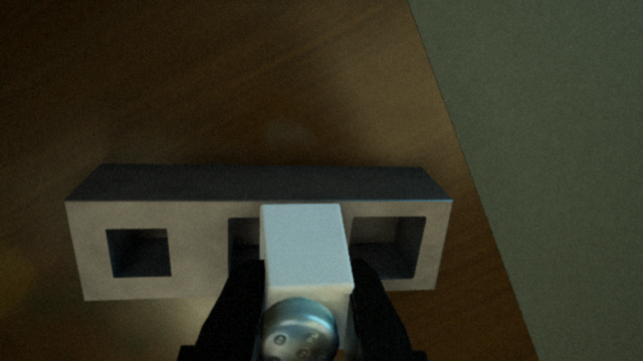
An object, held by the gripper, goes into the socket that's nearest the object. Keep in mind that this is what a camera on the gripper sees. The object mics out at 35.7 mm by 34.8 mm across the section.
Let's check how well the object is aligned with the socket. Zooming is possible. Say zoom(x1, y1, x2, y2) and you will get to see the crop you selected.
zoom(160, 111, 410, 361)
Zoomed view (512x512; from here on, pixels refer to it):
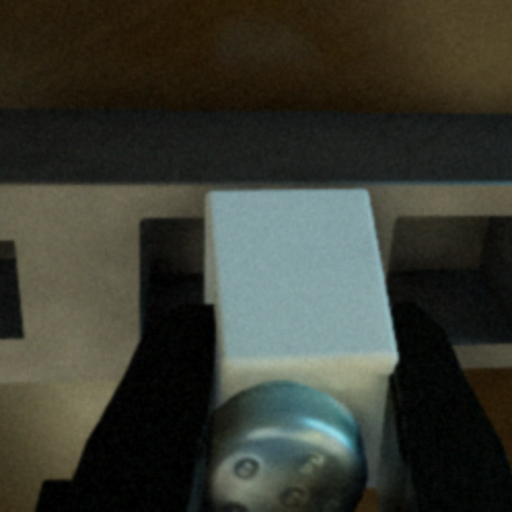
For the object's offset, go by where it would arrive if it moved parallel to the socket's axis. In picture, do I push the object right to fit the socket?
No
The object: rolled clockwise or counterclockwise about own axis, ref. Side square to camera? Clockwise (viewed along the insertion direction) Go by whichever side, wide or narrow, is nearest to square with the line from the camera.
Clockwise
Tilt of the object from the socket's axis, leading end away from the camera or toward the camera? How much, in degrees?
0°
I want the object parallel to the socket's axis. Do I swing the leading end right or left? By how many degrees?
Left, 1°
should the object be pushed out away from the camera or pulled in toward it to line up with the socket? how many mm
pushed out away from the camera, 6.7 mm
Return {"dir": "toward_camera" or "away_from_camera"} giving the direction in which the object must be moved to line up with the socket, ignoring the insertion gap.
{"dir": "away_from_camera"}
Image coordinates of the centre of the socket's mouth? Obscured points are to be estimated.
[220, 287]
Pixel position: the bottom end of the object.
[284, 257]
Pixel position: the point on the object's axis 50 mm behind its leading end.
[299, 413]
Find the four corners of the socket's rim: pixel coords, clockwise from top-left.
[135, 217], [303, 216], [296, 349], [140, 354]
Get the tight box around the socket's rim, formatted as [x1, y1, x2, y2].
[135, 216, 303, 354]
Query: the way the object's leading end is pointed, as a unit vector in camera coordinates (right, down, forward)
[-0.10, -0.40, 0.91]
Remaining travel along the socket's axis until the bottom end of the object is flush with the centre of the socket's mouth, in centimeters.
0.10 cm
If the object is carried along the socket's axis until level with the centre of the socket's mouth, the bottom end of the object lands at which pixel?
[283, 255]
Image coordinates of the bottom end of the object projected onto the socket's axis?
[220, 289]
